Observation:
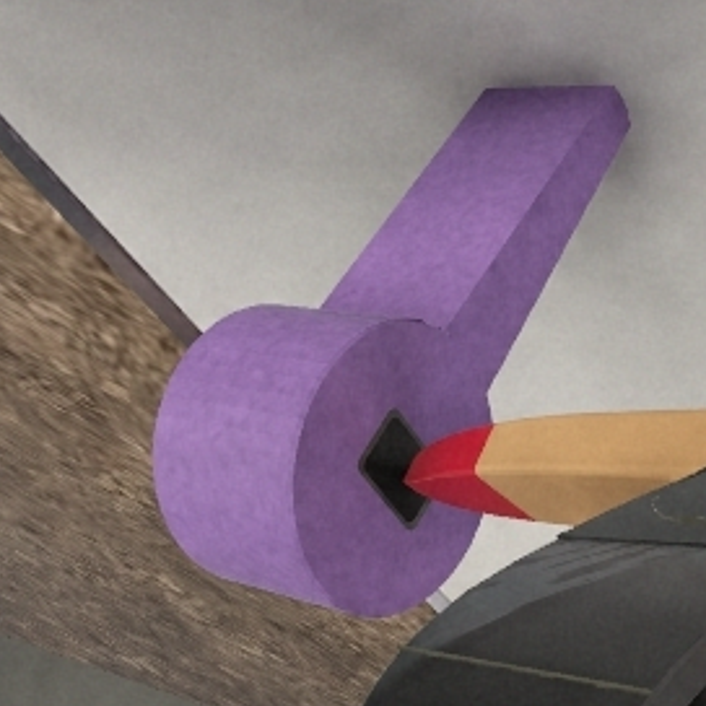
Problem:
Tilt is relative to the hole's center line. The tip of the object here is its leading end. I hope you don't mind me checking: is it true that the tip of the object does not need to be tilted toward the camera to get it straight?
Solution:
No

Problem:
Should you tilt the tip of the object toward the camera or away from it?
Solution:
toward

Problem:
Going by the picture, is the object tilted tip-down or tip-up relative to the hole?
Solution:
tip-down

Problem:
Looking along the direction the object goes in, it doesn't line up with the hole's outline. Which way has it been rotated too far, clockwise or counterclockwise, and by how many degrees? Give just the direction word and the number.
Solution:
counterclockwise 6.5

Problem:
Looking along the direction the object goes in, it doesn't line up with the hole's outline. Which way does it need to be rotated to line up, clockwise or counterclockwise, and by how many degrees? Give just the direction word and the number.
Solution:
clockwise 6.5
